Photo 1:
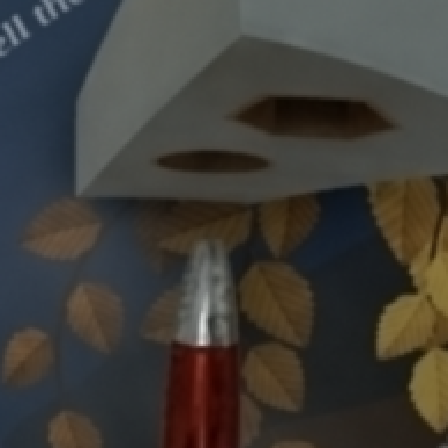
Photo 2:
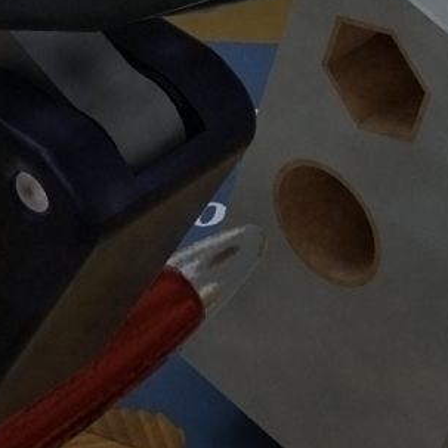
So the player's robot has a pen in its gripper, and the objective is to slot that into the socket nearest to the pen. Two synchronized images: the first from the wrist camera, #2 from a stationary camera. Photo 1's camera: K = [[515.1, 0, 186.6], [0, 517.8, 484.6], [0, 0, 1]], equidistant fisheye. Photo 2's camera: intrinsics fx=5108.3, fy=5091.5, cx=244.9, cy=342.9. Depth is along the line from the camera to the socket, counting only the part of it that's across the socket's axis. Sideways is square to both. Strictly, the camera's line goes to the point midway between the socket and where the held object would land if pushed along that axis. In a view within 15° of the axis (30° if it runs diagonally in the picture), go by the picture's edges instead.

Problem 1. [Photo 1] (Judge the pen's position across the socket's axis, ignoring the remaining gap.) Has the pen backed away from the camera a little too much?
No
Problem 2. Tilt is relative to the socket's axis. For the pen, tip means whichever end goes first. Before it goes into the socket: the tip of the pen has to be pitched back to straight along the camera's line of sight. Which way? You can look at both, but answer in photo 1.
Away from the lens
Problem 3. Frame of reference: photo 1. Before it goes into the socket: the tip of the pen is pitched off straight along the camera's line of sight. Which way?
Toward the lens
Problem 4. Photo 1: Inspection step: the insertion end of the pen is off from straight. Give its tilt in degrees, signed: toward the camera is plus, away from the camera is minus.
4.7°
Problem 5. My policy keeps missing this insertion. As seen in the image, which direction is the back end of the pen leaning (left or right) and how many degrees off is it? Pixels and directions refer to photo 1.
Left, 1.6 degrees
